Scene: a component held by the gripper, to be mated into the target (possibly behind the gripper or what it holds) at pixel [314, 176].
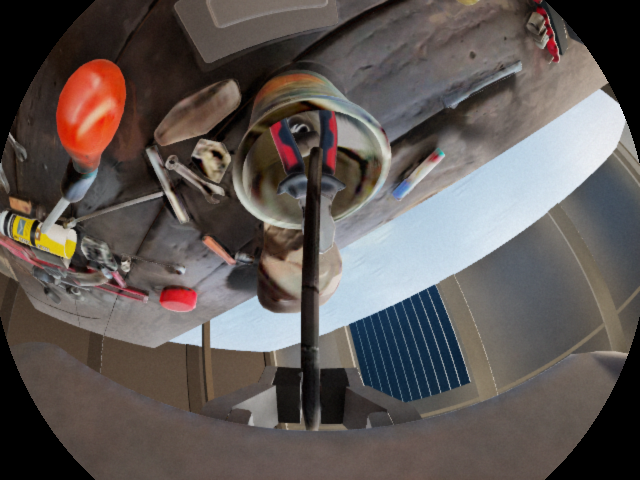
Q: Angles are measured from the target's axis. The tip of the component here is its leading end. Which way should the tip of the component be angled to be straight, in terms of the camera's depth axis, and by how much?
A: Away from the camera, 9.8°
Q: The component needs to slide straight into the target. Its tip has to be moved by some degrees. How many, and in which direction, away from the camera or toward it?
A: 9.8 degrees, away from the camera.
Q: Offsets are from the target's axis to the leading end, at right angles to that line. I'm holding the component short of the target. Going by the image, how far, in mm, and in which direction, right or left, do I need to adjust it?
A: 6.0 mm, left
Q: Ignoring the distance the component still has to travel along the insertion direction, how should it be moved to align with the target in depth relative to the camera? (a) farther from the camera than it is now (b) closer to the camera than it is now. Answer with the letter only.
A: a
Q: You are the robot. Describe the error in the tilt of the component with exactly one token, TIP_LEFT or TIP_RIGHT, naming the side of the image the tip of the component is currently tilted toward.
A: TIP_RIGHT
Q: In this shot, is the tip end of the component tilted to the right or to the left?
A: It's tilted to the right.
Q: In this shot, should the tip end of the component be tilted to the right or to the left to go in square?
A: It should be tilted to the left.
